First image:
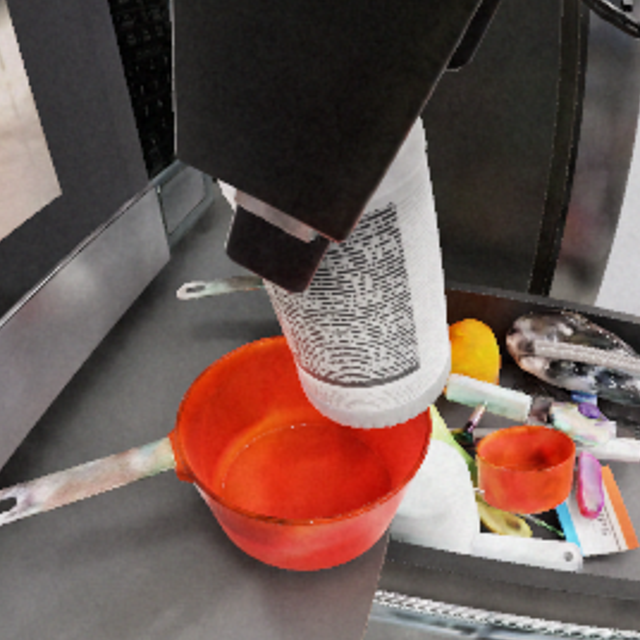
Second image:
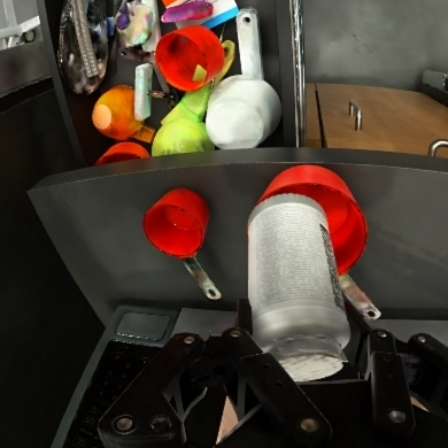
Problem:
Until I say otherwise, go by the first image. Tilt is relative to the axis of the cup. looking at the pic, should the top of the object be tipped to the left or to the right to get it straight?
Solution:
right
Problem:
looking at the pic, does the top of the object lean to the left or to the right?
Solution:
left
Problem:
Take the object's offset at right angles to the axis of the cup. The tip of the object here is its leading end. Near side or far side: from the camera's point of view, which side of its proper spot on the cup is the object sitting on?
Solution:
Far side
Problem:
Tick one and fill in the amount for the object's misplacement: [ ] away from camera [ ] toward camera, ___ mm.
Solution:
Away from camera, 8.8 mm
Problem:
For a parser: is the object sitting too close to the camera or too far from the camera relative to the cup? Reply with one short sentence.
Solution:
It is too far from the camera.
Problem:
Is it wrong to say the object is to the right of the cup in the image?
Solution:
No
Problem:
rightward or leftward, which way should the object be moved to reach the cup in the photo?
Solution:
leftward
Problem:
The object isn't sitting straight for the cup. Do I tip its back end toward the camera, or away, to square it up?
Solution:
Away
